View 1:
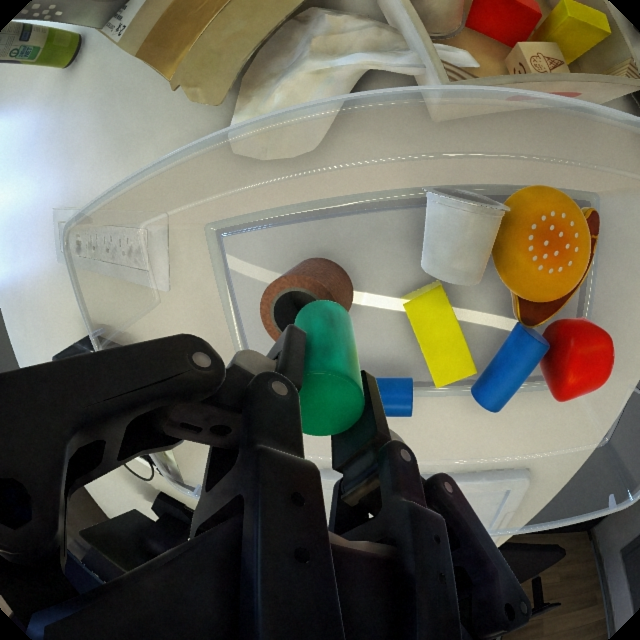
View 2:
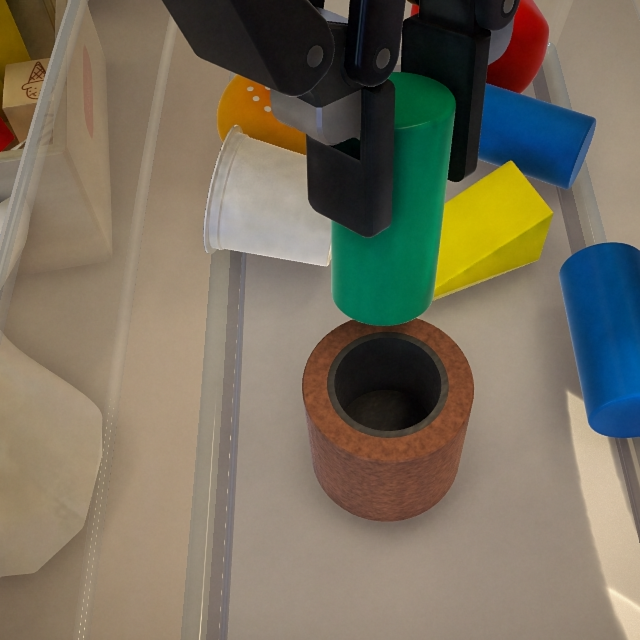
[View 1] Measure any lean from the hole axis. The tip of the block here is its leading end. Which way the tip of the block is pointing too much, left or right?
It points too much to the left.
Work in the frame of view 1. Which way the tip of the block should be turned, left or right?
It should be turned to the right.
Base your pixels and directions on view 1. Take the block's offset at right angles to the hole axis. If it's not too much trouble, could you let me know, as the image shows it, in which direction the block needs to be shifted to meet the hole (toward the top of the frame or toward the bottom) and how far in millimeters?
Toward the bottom of the frame, 4 mm
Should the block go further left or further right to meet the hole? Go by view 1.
left
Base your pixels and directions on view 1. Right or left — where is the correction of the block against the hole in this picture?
Left
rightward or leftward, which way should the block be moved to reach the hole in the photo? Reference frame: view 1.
leftward
